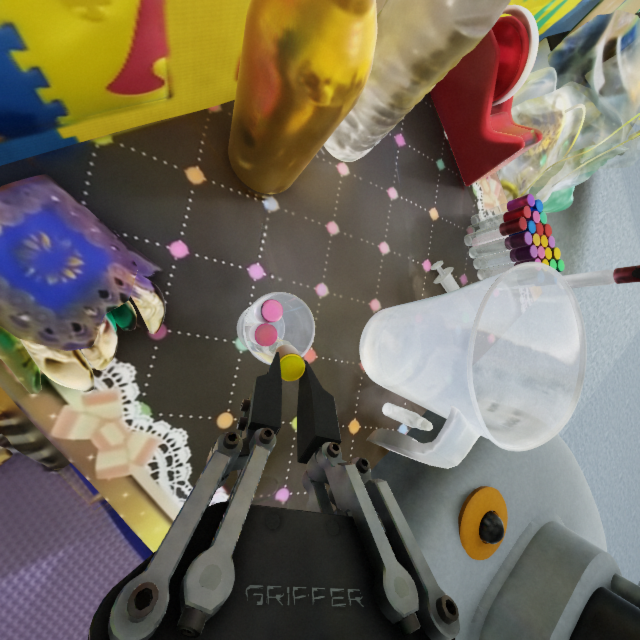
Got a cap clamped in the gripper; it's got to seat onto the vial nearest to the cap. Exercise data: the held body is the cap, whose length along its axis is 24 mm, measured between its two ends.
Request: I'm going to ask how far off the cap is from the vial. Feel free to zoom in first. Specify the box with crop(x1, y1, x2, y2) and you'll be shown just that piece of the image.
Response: crop(230, 310, 330, 410)
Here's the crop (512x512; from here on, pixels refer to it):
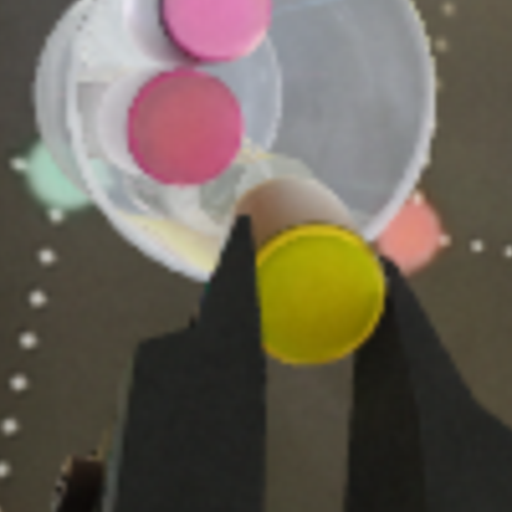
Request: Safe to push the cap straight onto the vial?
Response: Not yet. Swing the cap's rear end 12° up in the image and 7° away from the camera, pivoting on its leading end. Shift the cap 5.1 mm up in the image and 4.4 mm away from the camera. Then guide it straight on.
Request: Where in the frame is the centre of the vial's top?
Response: (278, 198)
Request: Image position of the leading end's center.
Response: (286, 240)
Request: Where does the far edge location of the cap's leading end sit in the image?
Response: (347, 258)
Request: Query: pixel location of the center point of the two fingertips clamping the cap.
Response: (305, 244)
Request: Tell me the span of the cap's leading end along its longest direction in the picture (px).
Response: 133 px
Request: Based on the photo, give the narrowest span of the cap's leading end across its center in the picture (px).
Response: 125 px
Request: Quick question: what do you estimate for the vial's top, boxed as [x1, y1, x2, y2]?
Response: [236, 155, 319, 242]
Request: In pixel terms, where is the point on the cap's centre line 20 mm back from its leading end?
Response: (310, 287)
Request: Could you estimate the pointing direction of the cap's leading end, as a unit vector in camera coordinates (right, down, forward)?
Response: [-0.25, -0.14, 0.96]
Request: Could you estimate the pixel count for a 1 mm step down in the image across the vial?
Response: 7.0
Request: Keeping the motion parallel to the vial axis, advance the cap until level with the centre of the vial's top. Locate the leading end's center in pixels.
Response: (239, 225)
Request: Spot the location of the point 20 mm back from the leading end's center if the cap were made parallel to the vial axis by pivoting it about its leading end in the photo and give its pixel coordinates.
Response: (339, 257)
